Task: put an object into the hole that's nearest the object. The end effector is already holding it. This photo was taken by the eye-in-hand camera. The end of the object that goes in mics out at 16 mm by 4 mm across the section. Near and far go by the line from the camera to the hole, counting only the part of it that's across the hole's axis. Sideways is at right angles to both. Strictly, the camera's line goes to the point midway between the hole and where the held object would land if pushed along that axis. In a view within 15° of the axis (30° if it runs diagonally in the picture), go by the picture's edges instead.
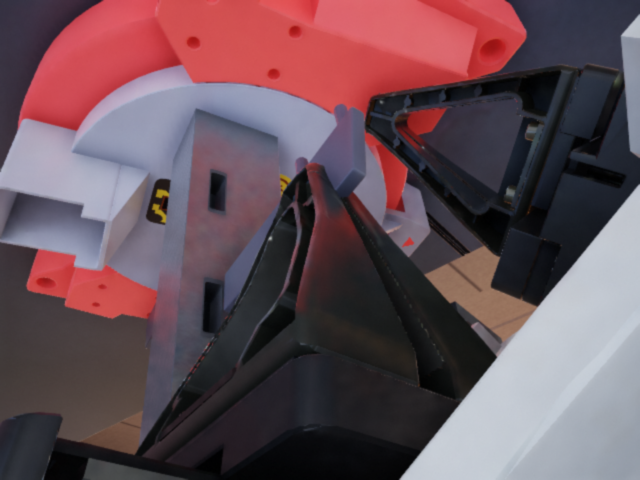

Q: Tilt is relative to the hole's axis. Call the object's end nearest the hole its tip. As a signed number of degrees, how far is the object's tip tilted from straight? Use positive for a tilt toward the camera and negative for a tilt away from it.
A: +10°

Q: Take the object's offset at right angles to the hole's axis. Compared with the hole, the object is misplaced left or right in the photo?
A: Right

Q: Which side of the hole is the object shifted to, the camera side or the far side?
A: The far side, 3.5 mm.

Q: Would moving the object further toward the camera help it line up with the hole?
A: Yes

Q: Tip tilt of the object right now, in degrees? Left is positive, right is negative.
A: +3°

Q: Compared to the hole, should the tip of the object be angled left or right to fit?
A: Right.

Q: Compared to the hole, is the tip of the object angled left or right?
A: Left.

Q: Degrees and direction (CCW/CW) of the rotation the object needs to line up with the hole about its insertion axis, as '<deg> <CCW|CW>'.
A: 4 CCW

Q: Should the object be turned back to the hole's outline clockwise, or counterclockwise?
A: counterclockwise

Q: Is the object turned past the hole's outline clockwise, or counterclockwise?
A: clockwise
